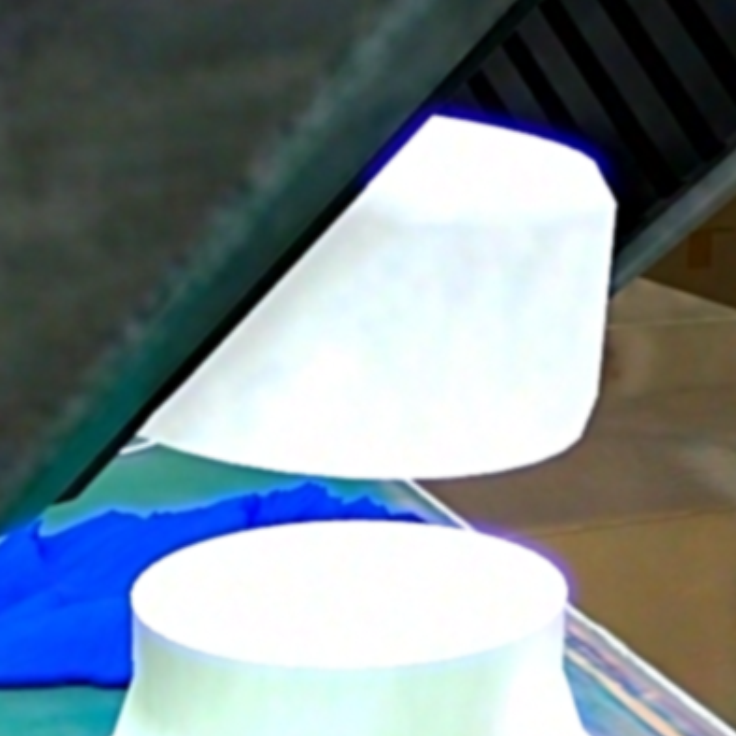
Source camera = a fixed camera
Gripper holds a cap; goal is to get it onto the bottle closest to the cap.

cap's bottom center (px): [330, 389]
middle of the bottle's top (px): [349, 585]
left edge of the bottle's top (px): [131, 589]
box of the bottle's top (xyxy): [132, 522, 565, 665]
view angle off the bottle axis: 71°
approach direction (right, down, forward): [0.00, 0.97, 0.26]
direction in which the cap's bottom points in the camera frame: [-0.10, 0.94, 0.32]
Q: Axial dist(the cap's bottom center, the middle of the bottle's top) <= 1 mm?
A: no
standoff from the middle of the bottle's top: 13.7 mm
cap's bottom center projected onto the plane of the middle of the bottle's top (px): [333, 580]
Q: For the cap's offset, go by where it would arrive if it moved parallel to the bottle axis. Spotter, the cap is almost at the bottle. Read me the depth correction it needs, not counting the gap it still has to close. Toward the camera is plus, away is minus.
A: +1.3 mm
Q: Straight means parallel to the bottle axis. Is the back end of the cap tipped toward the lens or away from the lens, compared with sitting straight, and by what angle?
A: Toward the lens, 4°
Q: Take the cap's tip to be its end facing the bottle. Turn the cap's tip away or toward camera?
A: toward
